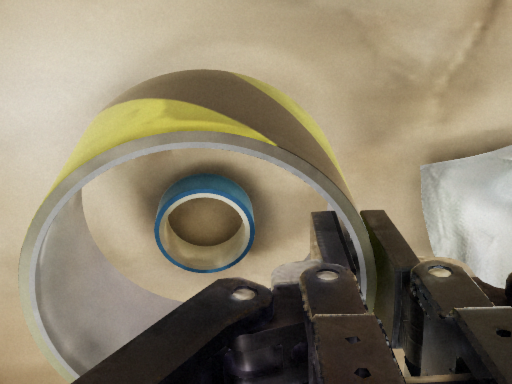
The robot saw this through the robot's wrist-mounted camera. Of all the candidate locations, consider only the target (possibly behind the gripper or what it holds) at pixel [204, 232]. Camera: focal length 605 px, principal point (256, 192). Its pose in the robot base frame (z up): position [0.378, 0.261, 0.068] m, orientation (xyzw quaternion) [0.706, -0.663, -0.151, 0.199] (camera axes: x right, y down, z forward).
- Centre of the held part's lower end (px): (206, 202)
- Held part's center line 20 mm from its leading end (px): (204, 233)
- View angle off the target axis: 33°
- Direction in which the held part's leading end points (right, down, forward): [-0.05, -0.43, 0.90]
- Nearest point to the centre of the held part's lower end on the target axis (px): (204, 244)
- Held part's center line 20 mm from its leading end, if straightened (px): (204, 236)
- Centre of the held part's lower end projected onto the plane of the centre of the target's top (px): (206, 191)
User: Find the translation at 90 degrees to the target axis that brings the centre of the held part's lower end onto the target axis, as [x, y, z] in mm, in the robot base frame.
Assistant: [-16.0, 0.1, 0.0]
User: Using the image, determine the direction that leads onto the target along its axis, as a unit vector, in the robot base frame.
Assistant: [0.00, 0.00, -1.00]
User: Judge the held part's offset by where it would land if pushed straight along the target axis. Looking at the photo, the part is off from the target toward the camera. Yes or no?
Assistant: Yes
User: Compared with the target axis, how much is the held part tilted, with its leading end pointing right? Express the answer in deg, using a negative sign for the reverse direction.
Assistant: 0
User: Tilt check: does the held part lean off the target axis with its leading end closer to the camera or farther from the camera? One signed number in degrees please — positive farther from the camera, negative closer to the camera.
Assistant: +3
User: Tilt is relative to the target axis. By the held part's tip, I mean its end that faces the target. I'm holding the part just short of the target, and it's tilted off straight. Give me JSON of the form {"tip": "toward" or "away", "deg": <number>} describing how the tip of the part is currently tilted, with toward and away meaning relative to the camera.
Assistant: {"tip": "away", "deg": 3}
